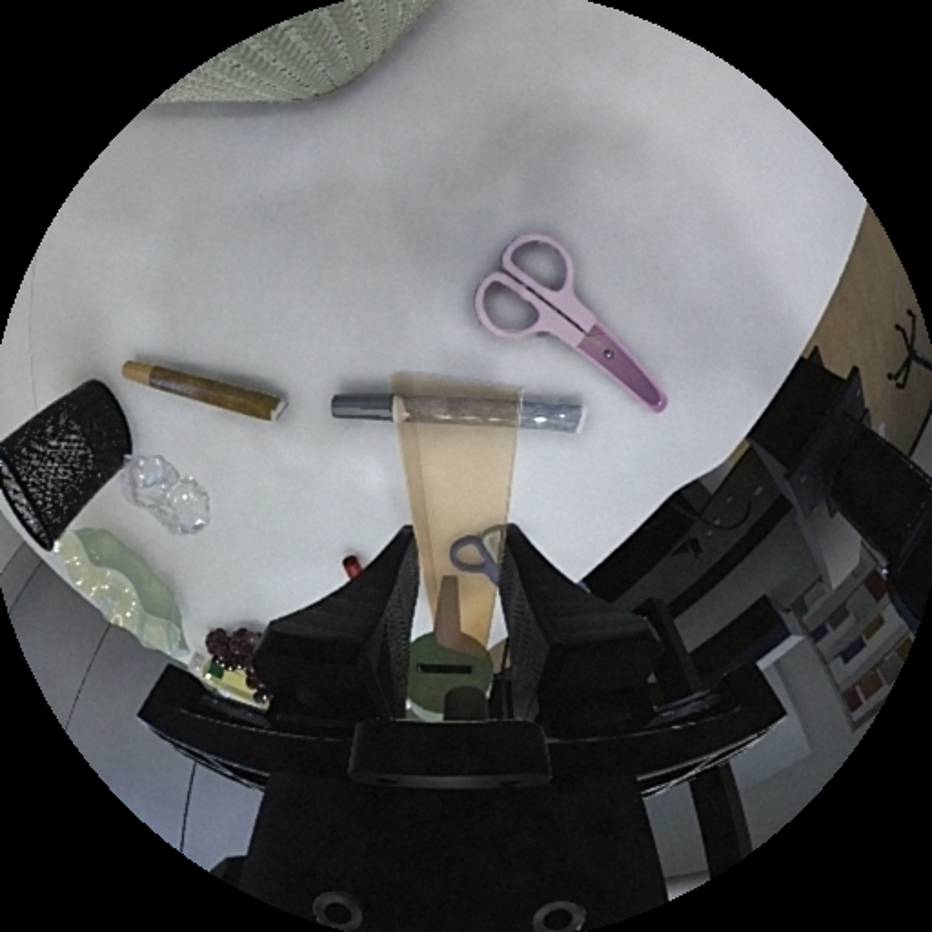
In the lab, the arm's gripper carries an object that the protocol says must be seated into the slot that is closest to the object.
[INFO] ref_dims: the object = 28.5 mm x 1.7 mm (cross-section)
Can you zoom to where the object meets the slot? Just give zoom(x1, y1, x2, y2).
zoom(370, 500, 560, 690)
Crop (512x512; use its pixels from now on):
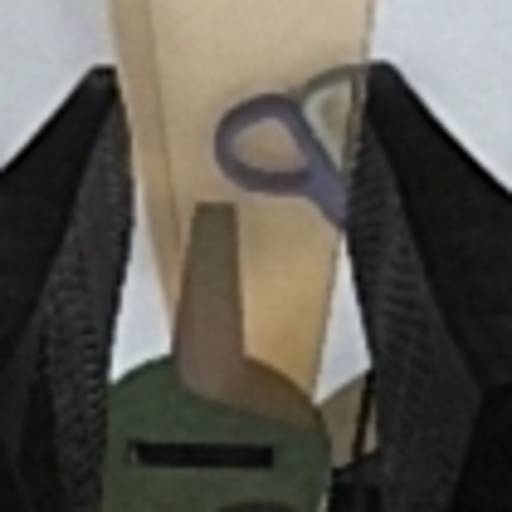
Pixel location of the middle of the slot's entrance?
x=202, y=456
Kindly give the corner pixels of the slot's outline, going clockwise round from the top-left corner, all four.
x=132, y=441, x=273, y=446, x=273, y=468, x=130, y=463
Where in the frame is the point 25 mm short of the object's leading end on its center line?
x=244, y=366
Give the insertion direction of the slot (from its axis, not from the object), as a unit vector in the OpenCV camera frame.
[-0.01, 0.84, 0.54]
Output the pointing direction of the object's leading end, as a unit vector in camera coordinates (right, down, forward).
[0.00, 0.76, 0.64]
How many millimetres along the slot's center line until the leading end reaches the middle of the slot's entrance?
Hard to tell from this far: probably 1 to 24 mm. A closer look would help.
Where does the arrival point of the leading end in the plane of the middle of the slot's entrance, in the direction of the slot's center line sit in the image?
x=245, y=441
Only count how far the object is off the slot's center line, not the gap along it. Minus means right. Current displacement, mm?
-10 mm
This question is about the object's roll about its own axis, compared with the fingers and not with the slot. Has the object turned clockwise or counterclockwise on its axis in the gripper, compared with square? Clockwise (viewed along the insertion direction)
Clockwise
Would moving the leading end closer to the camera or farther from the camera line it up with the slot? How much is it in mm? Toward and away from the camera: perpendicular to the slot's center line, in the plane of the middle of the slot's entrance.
3 mm closer
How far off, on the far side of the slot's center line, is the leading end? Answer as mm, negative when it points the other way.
+3
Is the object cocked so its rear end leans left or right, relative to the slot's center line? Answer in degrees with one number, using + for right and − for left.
-1
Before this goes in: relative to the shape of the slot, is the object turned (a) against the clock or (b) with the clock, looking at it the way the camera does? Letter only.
b
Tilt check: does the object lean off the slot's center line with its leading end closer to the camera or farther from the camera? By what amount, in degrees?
7° farther
